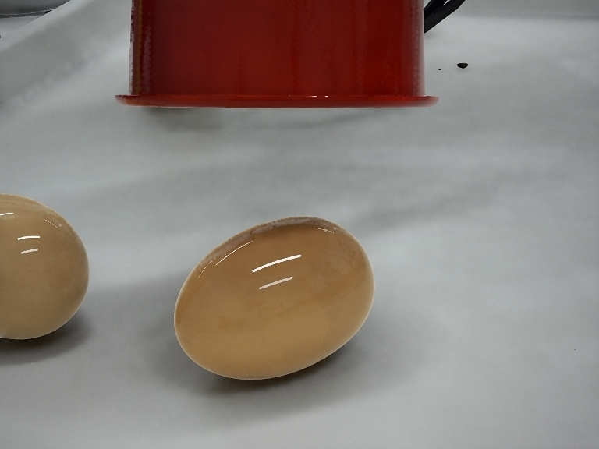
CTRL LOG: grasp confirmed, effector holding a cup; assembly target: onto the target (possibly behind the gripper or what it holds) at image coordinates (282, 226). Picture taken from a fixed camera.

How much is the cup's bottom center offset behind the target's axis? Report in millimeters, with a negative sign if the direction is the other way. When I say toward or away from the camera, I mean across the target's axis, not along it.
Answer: 4
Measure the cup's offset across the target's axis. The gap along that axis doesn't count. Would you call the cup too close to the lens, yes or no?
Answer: No
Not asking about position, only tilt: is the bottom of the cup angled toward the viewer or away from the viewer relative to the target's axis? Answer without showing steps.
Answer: Toward
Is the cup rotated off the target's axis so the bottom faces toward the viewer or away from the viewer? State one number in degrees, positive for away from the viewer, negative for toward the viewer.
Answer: -16
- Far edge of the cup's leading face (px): (274, 104)
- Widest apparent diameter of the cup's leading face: 319 px
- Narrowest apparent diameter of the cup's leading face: 8 px
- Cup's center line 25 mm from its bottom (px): (277, 19)
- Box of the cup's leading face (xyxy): [116, 104, 435, 112]
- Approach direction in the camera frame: [0.04, 0.93, 0.37]
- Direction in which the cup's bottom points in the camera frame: [-0.01, 0.99, 0.10]
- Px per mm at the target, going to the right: 3.4
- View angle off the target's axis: 68 degrees
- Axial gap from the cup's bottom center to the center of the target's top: 35 mm
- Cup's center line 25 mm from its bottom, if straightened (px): (272, 22)
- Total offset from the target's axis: 4 mm
